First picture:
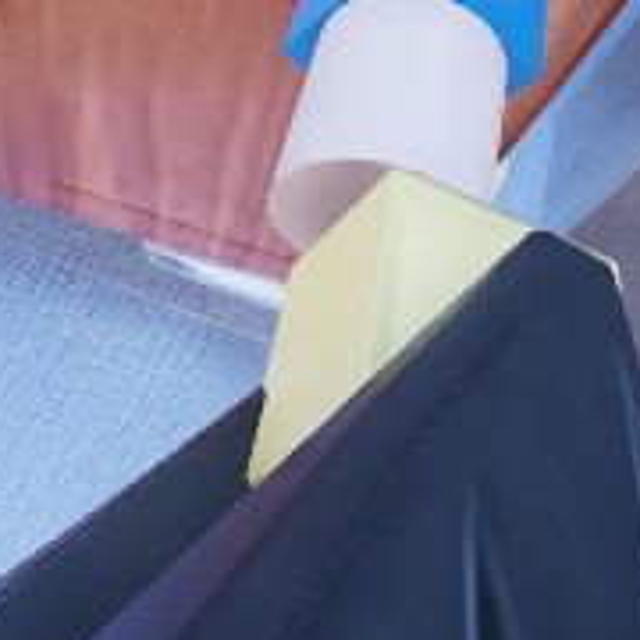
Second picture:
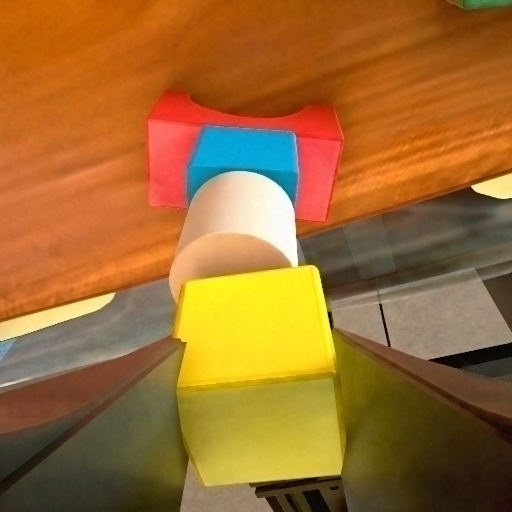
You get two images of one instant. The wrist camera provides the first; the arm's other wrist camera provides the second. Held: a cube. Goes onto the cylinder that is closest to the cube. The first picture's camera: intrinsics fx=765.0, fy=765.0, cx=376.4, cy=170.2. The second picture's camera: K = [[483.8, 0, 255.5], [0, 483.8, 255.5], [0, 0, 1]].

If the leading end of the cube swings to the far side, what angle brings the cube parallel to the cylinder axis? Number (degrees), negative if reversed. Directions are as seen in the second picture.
+2
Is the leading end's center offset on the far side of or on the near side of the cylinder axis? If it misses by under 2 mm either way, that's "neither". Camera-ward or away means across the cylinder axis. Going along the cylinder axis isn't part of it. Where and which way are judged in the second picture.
Far side
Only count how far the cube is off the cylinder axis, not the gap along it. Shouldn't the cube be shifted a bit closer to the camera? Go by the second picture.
Yes
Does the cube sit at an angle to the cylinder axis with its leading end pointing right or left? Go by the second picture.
Left
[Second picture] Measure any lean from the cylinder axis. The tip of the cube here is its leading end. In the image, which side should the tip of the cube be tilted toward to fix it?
Right
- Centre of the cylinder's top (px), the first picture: (375, 229)
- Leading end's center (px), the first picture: (445, 263)
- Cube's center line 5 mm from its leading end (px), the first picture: (442, 299)
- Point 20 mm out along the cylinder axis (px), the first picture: (343, 377)
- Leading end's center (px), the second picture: (259, 324)
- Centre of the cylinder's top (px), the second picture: (233, 287)
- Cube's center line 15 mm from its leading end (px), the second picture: (259, 377)
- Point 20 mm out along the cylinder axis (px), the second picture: (226, 354)
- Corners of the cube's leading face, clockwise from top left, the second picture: (178, 279), (317, 260), (329, 362), (211, 376)
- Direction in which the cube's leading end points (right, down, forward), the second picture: [0.00, -0.59, 0.80]
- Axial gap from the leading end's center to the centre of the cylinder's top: 3.4 mm
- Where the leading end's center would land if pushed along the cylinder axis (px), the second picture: (259, 314)
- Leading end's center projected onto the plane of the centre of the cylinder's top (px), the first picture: (448, 240)
